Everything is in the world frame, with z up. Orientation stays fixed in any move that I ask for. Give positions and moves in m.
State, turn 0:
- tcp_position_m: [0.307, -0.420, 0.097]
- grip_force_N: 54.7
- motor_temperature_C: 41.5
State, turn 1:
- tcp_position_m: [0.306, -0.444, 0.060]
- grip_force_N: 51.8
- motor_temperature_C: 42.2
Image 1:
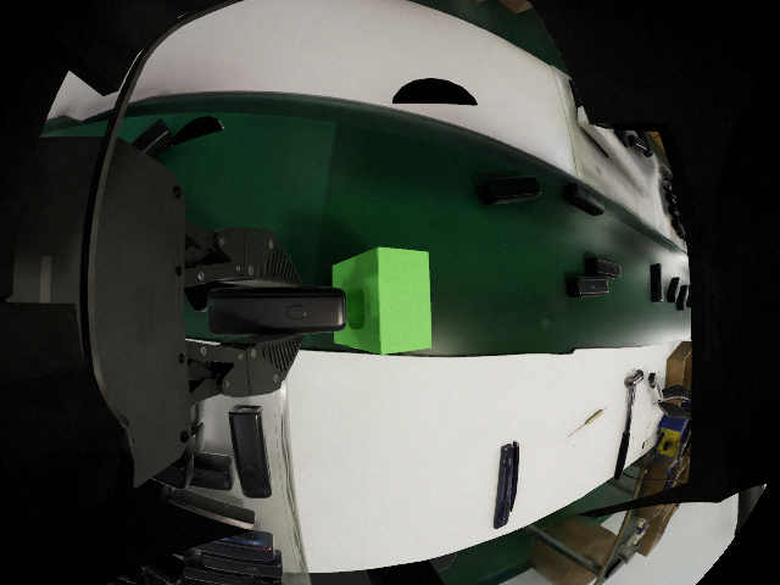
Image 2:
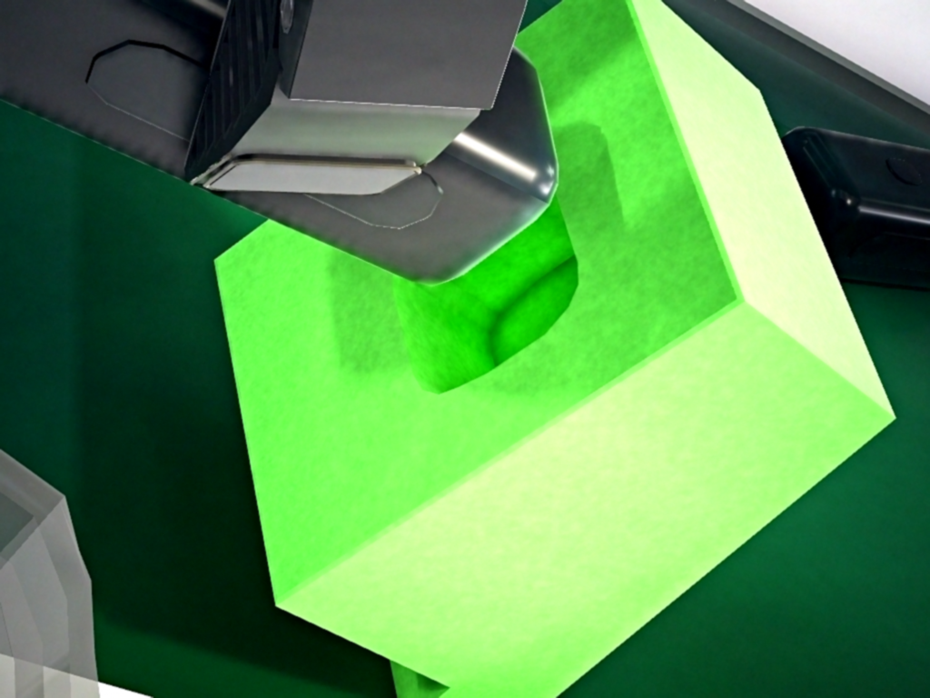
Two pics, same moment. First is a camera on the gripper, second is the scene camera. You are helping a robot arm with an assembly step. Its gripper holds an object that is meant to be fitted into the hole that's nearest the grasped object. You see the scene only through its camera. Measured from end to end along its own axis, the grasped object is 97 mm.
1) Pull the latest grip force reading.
51.8 N

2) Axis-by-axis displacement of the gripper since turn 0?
[-0.001, -0.024, -0.037]
